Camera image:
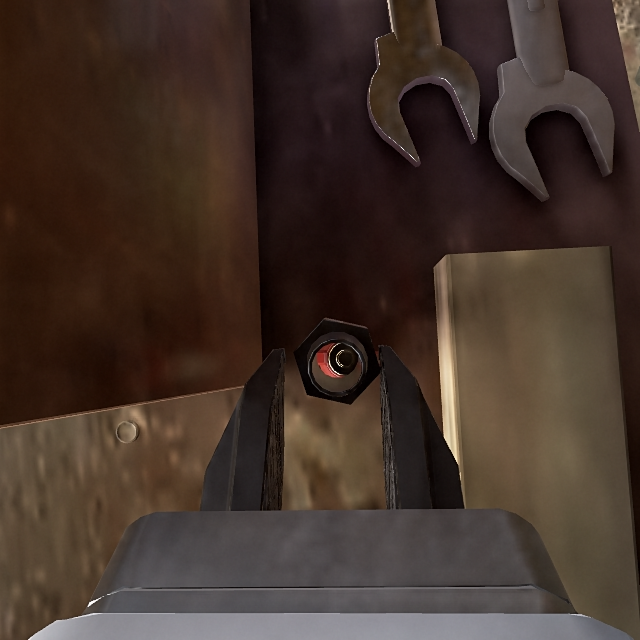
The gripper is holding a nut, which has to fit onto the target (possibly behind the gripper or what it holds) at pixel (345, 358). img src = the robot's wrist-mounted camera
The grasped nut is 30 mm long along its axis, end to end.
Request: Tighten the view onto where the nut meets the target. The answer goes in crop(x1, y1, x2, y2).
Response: crop(260, 280, 400, 420)
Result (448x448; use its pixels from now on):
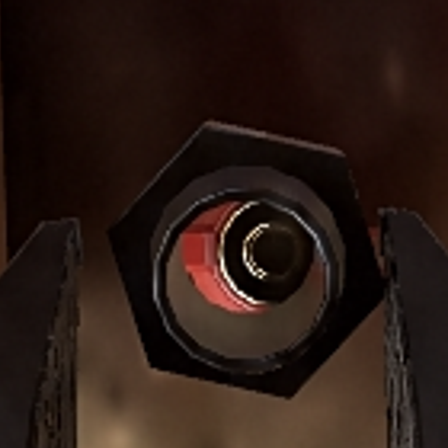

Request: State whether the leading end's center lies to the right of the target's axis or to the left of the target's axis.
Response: Left

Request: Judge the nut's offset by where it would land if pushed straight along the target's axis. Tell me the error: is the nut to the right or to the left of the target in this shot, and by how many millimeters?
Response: To the left, 2.3 millimeters

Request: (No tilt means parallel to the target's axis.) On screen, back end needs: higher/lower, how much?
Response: Higher, 5.1°

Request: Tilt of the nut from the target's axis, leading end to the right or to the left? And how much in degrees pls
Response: 0.8 degrees left

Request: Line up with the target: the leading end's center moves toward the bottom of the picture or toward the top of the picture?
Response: Down

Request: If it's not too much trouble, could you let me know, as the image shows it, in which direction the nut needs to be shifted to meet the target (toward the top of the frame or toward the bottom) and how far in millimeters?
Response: Toward the bottom of the frame, 0.6 mm

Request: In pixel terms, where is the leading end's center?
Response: [248, 245]

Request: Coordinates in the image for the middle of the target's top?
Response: [272, 251]

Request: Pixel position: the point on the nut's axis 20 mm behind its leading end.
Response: [246, 267]

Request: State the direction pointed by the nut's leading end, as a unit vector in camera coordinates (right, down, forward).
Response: [0.04, -0.03, 1.00]

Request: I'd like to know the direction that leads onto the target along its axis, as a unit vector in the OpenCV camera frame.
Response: [0.05, 0.06, 1.00]

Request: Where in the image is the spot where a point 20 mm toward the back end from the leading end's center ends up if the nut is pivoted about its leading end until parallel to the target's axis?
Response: [243, 246]

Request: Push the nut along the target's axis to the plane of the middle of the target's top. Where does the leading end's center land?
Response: [248, 245]
